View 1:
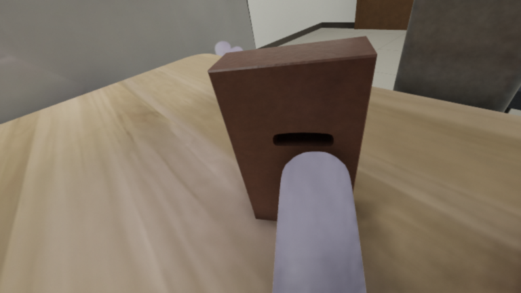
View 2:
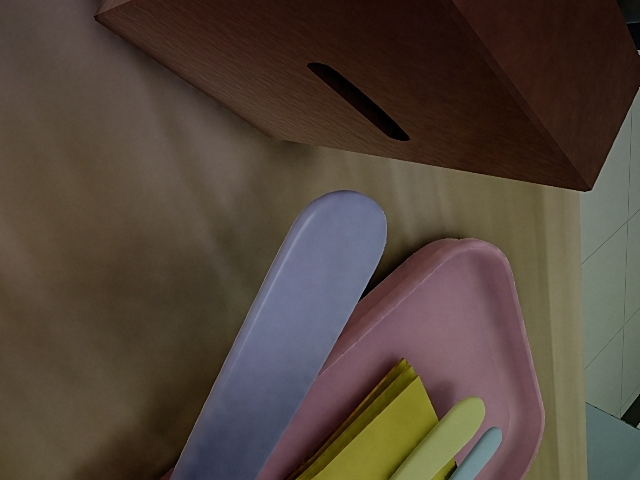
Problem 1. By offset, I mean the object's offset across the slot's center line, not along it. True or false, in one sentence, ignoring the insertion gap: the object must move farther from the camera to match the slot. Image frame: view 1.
True, it must move farther from the camera.
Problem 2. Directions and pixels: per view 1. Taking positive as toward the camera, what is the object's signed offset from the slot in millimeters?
+5.3 mm
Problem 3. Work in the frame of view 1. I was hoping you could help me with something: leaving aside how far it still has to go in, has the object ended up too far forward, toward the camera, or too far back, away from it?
forward
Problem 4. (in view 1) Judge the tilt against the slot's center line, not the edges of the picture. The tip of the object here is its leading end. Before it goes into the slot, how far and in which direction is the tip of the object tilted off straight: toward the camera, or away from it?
5.0° toward the camera
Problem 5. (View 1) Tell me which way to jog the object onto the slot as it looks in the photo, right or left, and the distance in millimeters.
Left, 5.0 millimeters
